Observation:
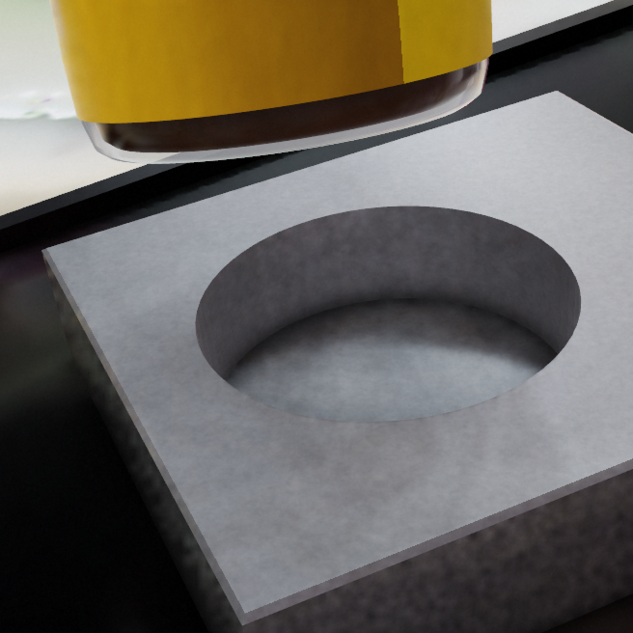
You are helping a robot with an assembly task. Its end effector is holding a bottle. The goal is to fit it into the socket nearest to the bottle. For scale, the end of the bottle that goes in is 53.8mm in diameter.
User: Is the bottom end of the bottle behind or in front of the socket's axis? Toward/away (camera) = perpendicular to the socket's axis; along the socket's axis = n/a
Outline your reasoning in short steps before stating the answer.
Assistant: Lower end at x=288, y=124, socket at x=383, y=300
Gap along the axis ≈ 29.4 mm
Pushed straight in, it lands at x=311, y=312
Its miss has a component of 4.6 px toward the viewer
Scale that way ≈ 3.83 px/mm
Offset = 4.6 / 3.83 = 1.2 mm
So: in front

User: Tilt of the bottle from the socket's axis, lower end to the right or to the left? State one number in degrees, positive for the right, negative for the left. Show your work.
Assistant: Lower end at x=288, y=124
10 mm back along its center line: x=277, y=45
If it were straight, that would be at x=279, y=50
The difference has a component of 2.3 px to the left
At about 7.98 px/mm, that's 2.3 / 7.98 = 0.3 mm
Its upper end leans asin(0.3 / 10) = 2° that way, so its lower end points to the right
So: 2

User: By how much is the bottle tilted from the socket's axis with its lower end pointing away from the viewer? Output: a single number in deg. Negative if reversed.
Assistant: -17
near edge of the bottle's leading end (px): x=281, y=156
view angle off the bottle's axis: 82°
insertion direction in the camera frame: [0.13, 0.79, 0.60]
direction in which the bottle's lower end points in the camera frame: [0.15, 0.93, 0.34]
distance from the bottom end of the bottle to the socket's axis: 10.6 mm
